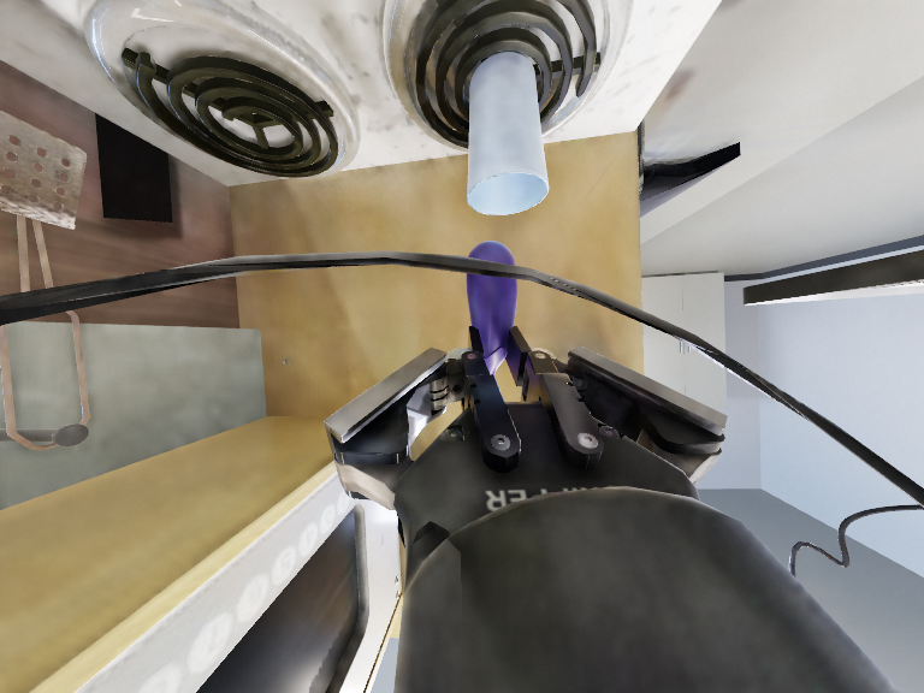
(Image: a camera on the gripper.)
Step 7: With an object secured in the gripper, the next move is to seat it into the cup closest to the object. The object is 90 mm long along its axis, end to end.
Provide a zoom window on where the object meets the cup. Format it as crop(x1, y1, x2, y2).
crop(330, 110, 630, 410)
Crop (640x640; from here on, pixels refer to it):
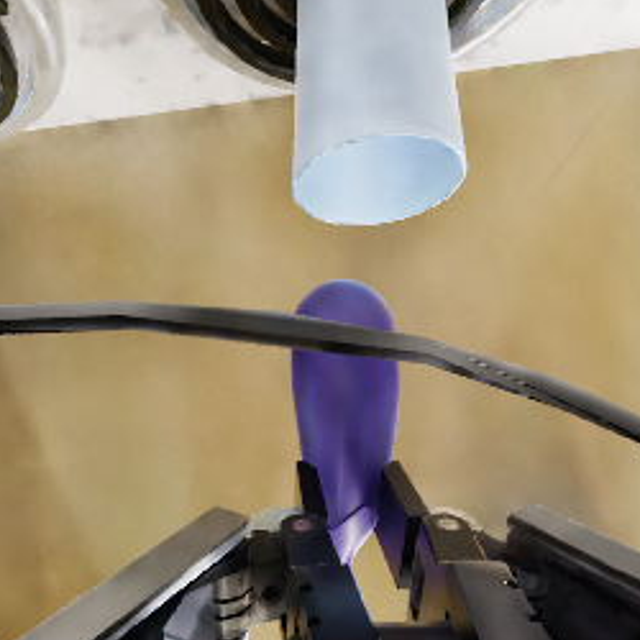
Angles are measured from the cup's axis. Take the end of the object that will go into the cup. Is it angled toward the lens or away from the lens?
Toward the lens
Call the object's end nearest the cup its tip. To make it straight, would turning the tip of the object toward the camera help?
No
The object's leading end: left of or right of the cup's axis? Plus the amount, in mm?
Left, 12 mm
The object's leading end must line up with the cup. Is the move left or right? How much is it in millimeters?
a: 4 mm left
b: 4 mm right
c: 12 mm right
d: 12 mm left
c
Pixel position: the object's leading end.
[339, 280]
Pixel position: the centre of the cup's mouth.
[377, 185]
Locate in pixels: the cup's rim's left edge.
[296, 196]
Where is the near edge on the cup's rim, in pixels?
[378, 136]
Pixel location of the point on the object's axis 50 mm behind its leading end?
[346, 454]
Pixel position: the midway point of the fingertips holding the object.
[344, 484]
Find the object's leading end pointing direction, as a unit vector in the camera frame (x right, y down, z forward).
[-0.06, -0.99, -0.13]
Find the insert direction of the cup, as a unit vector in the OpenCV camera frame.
[-0.05, -1.00, -0.03]
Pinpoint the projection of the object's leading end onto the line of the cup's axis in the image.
[381, 277]
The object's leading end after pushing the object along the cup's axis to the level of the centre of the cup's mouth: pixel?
[334, 189]
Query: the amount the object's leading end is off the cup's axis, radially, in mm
12 mm
